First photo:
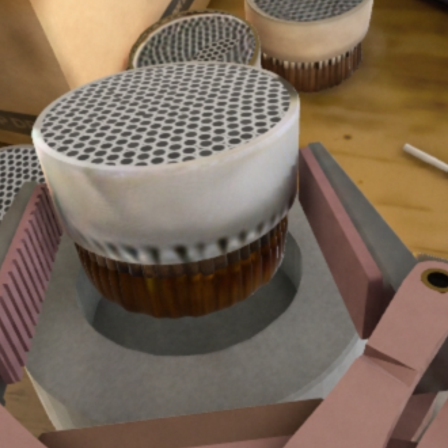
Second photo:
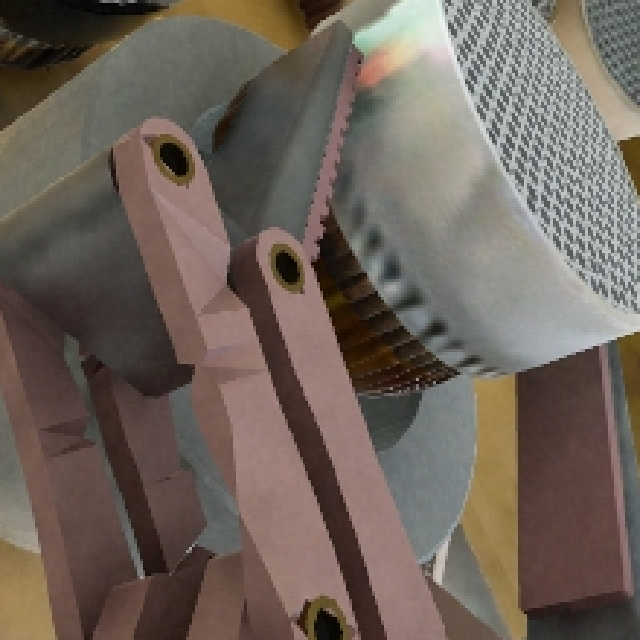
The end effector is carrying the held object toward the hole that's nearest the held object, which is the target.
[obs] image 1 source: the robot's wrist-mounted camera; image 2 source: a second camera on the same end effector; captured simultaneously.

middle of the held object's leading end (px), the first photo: (184, 243)
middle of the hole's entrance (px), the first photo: (187, 262)
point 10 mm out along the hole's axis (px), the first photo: (184, 241)
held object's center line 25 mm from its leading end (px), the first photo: (176, 188)
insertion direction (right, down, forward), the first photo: [0.12, 0.84, 0.53]
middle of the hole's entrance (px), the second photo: (315, 265)
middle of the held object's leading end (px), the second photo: (326, 233)
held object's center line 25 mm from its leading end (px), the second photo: (419, 188)
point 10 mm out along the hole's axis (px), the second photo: (351, 247)
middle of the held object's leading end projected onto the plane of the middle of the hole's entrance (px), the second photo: (318, 237)
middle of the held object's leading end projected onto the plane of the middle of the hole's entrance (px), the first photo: (185, 248)

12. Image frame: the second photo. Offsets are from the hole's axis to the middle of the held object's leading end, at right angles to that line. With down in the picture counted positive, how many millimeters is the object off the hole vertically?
-5.0 mm

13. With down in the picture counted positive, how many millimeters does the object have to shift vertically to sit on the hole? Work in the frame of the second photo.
5.0 mm

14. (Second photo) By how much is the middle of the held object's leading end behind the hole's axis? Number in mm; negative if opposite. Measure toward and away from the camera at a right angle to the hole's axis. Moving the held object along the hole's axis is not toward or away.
6.6

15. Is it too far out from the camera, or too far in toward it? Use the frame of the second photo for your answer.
Too far out from the camera, 6.6 mm.

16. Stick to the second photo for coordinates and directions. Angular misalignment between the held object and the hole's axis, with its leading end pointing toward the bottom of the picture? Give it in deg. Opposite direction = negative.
-1
